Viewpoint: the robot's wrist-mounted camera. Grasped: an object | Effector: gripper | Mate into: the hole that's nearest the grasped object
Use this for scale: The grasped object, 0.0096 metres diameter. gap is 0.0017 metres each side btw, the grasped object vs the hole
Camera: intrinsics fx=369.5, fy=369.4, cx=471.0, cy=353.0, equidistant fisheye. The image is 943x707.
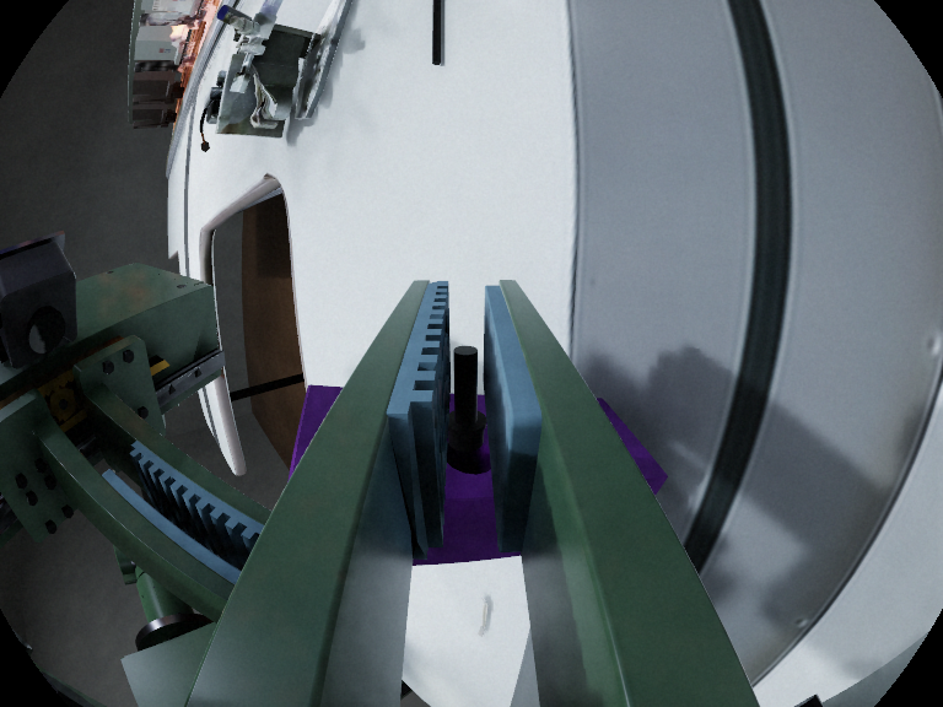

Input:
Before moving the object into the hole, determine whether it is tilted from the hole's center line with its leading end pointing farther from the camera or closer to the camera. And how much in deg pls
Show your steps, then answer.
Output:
Leading end at [465, 440]
20 mm back along its center line: [465, 363]
If it were straight, that would be at [485, 367]
The difference has a component of 0.6 px farther from the camera
At about 2.22 px/mm, that's 0.6 / 2.22 = 0.3 mm
Its rear end leans asin(0.3 / 20) = 1° that way, so its leading end points closer to the camera
Answer: Closer, 1°

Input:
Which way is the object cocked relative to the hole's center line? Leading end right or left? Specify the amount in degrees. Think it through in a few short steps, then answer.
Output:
Leading end at [465, 440]
20 mm back along its center line: [465, 363]
If it were straight, that would be at [485, 367]
The difference has a component of 20.0 px left
At about 4.84 px/mm, that's 20.0 / 4.84 = 4.1 mm
Its rear end leans asin(4.1 / 20) = 12° that way, so its leading end points right
Answer: Right, 12°

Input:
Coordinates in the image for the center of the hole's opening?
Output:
[469, 455]

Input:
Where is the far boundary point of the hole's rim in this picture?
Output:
[473, 439]

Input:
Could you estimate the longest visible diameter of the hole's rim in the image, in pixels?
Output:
54 px

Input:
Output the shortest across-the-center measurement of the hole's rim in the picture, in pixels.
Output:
34 px

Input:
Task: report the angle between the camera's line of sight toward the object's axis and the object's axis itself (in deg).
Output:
53°

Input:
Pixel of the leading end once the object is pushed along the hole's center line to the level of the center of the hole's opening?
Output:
[462, 454]

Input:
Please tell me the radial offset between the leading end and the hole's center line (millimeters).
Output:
1.7 mm

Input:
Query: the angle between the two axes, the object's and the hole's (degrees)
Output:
12°
